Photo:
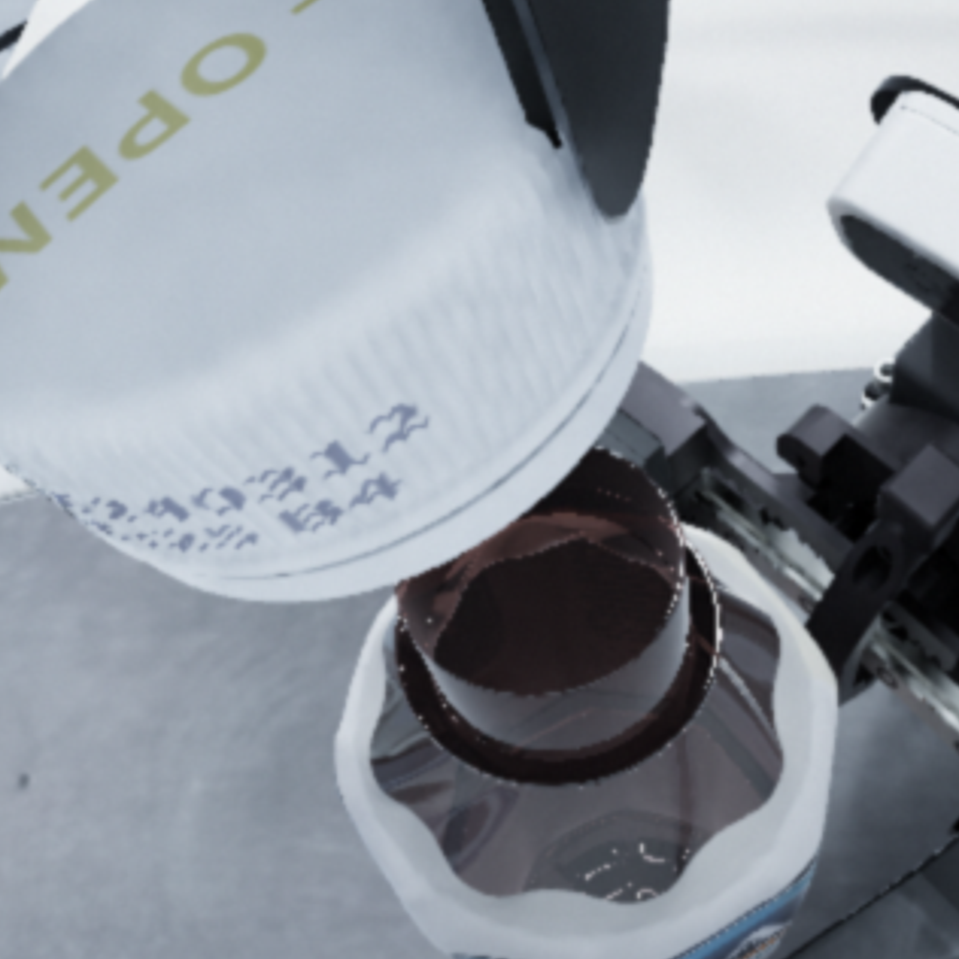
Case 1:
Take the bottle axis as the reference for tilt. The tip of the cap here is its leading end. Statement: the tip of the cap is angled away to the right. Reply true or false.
true

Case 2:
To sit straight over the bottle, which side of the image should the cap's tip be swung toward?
Left

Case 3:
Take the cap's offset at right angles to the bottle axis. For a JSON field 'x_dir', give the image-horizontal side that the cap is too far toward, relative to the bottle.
left

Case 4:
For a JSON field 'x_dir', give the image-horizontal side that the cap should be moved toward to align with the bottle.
right

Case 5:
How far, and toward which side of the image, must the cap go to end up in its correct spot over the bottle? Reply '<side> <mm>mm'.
right 6.0mm

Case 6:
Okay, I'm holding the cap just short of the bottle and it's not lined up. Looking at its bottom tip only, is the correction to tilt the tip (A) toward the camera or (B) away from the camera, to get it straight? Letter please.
A

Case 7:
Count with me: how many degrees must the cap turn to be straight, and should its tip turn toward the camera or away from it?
3.9 degrees, toward the camera.

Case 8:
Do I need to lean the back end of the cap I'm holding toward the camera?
No.

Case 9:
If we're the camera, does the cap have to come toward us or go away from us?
away from us
